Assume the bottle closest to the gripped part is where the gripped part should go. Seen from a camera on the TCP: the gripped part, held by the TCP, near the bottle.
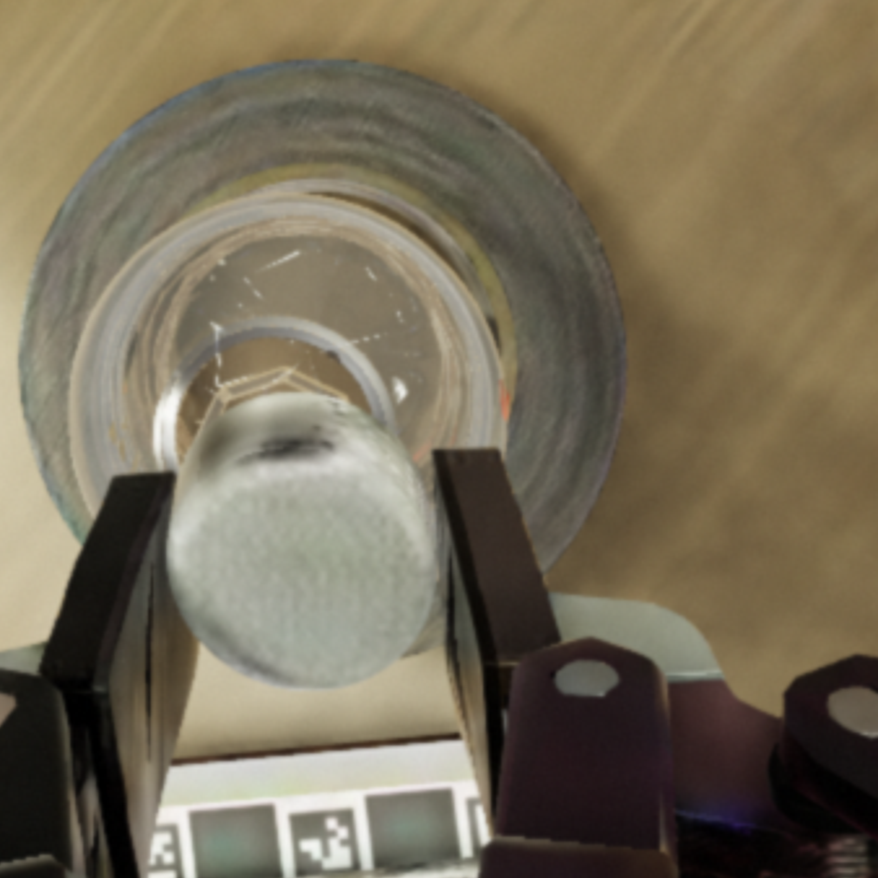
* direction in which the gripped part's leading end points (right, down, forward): [0.12, -0.27, 0.96]
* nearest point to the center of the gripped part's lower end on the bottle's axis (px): (272, 488)
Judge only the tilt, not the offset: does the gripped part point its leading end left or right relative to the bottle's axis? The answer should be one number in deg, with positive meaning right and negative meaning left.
1.3
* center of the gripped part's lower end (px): (301, 513)
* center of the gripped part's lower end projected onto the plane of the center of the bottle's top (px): (304, 483)
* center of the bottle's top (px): (279, 462)
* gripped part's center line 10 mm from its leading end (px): (297, 563)
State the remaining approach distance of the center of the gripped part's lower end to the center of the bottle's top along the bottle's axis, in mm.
Unclear from nearly end-on: probably 9 to 29 mm. A side view would settle it.
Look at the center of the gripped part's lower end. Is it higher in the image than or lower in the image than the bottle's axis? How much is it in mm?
2 mm lower
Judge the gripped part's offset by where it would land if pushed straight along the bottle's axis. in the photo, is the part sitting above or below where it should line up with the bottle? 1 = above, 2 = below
2
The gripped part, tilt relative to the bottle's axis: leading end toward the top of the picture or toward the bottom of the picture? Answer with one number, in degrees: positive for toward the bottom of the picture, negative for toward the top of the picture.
-20.1
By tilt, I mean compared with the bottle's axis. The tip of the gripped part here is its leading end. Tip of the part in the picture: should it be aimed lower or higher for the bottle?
lower
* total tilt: 20.1°
